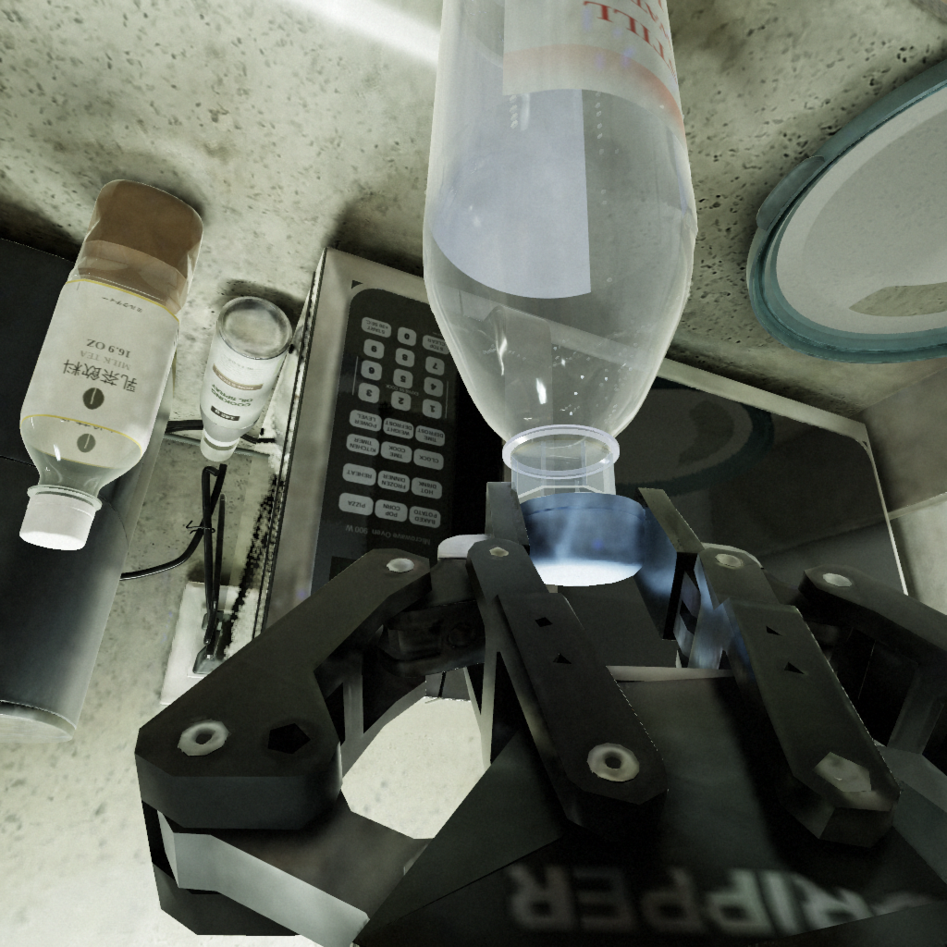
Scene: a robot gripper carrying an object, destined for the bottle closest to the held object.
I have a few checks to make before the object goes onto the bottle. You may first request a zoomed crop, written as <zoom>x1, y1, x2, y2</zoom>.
<zoom>430, 410, 670, 650</zoom>
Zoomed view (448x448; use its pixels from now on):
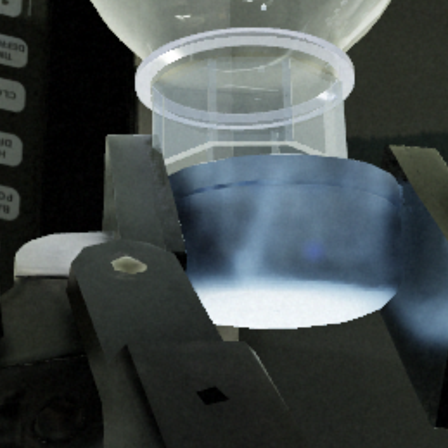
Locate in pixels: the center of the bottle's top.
x=247, y=179
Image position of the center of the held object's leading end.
x=273, y=190
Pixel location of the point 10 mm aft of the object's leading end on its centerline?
x=275, y=263
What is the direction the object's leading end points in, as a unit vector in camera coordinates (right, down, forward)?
[0.02, -0.93, 0.36]
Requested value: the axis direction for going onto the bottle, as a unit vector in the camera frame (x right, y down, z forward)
[0.03, -0.91, 0.41]
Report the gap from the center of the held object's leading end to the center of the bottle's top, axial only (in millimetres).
2
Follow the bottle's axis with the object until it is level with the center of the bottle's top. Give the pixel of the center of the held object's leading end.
x=272, y=179
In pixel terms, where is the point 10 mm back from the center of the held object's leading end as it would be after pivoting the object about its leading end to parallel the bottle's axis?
x=275, y=261
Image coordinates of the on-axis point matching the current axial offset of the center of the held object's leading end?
x=248, y=190
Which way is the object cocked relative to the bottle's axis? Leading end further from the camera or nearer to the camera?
nearer
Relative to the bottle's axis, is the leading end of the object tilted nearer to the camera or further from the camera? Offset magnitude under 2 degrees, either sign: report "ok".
nearer
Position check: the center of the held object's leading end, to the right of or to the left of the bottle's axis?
right
